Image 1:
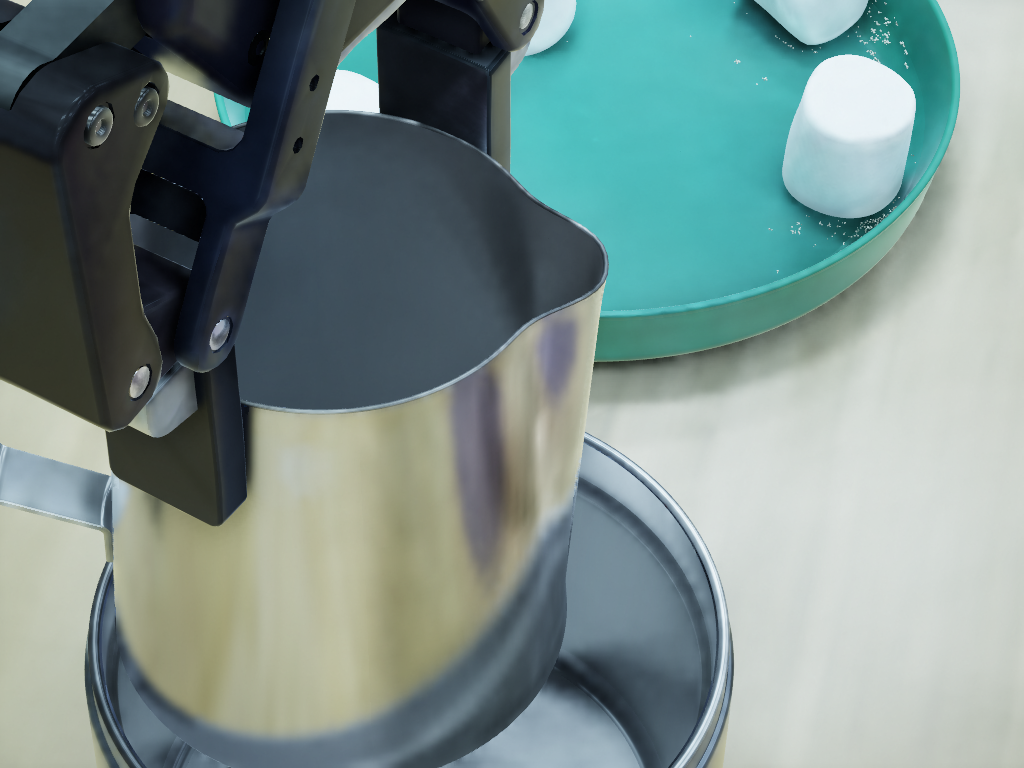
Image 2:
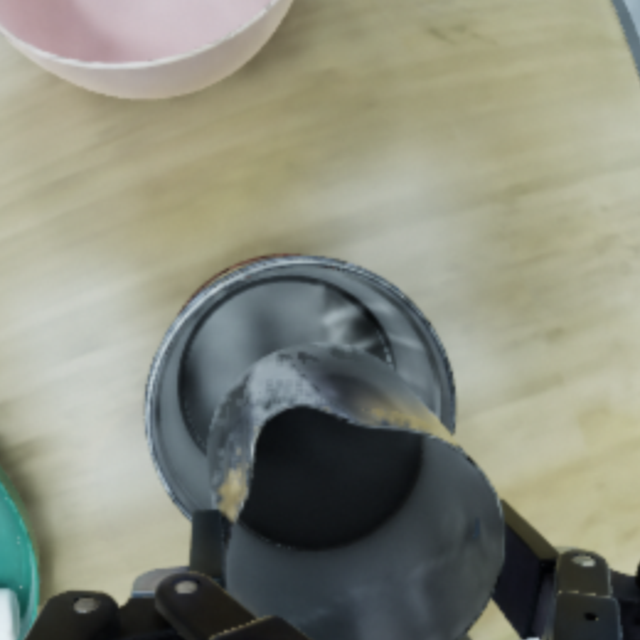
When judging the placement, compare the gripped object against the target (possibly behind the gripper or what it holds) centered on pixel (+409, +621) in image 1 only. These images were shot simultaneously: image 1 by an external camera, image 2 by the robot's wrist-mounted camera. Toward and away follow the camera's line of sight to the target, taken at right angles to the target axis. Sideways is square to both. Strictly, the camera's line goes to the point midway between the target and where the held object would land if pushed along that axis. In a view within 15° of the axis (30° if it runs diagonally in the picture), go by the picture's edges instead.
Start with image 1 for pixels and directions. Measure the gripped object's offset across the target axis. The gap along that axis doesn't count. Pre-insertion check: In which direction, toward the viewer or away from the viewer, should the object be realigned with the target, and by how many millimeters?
Toward the viewer, 2.5 mm
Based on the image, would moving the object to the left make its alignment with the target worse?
Yes
